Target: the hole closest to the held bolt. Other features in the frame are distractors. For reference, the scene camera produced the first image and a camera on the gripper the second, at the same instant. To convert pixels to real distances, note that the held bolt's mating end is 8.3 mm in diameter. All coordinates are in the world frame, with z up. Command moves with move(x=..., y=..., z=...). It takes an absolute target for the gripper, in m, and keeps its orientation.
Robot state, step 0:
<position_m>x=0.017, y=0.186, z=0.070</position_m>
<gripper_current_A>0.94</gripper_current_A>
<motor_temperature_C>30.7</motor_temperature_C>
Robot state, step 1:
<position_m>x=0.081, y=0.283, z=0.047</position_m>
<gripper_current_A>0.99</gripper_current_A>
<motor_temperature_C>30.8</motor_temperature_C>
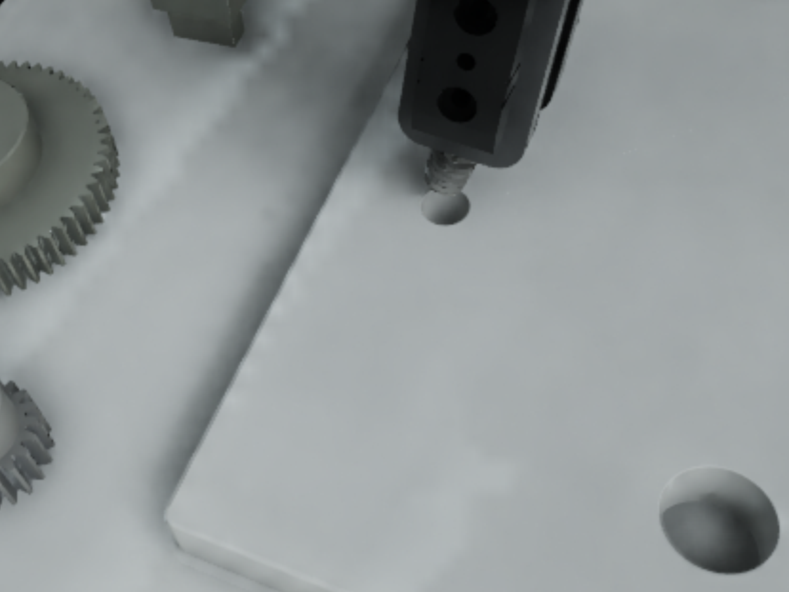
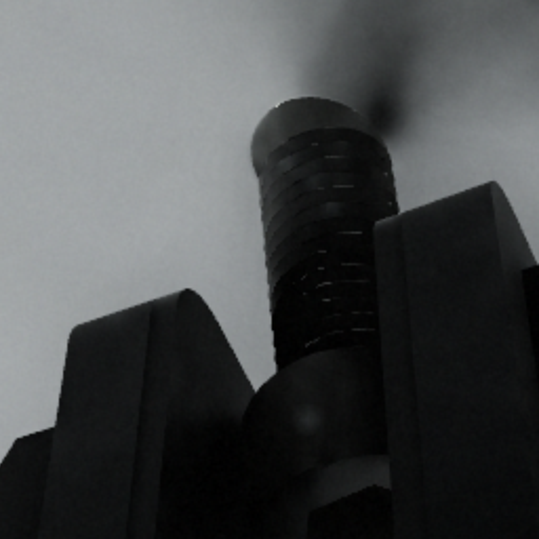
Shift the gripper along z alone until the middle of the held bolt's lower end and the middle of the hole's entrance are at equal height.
move(x=0.081, y=0.283, z=0.043)

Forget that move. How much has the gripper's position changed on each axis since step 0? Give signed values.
x=0.064, y=0.097, z=-0.023
